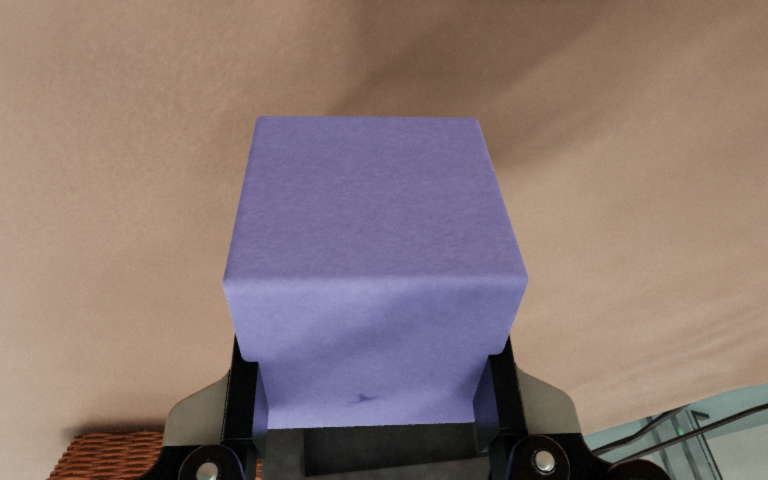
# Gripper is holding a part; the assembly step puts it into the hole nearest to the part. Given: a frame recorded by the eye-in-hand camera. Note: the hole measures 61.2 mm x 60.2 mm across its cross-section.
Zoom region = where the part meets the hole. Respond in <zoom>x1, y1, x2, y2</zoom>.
<zoom>100, 40, 540, 480</zoom>
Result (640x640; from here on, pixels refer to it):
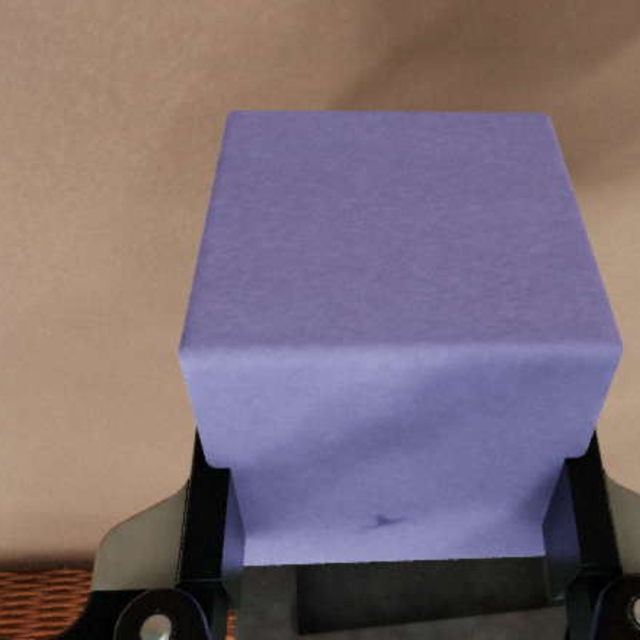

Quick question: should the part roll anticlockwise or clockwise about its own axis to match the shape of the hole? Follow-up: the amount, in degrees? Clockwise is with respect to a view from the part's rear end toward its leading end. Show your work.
Across its leading end, its midline runs from (247, 435) to (525, 430)
Matched to the hole, that would run from (247, 443) to (524, 422)
So it's rolled about 4° clockwise
Answer: anticlockwise, 4 degrees

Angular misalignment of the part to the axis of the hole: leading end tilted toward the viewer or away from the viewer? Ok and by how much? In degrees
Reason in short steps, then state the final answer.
Leading end at (388, 432)
50 mm back along its center line: (395, 265)
If it were straight, that would be at (392, 307)
The difference has a component of 44.6 px away from the viewer
At about 4.96 px/mm, that's 44.6 / 4.96 = 9.0 mm
Its rear end leans asin(9.0 / 50) = 10° that way, so its leading end points toward the viewer
Answer: toward, 10 degrees

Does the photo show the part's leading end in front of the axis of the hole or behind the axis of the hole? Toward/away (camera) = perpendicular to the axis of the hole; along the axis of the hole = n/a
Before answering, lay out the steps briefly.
Leading end at (388, 432), hole at (416, 487)
Gap along the axis ≈ 24.3 mm
Pushed straight in, it lands at (387, 473)
Its miss has a component of 11.3 px away from the viewer
Scale that way ≈ 4.0 px/mm
Offset = 11.3 / 4.0 = 2.8 mm
Answer: behind

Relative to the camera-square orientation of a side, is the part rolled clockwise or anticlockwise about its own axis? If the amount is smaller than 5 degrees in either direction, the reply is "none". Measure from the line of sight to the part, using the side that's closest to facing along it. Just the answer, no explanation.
none

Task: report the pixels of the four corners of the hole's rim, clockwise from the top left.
(285, 385), (518, 367), (568, 605), (290, 636)

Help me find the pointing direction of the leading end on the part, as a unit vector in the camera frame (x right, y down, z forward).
[-0.04, 0.70, 0.71]

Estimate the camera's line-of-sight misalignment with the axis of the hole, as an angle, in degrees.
20 degrees

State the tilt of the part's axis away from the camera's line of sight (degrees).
34 degrees
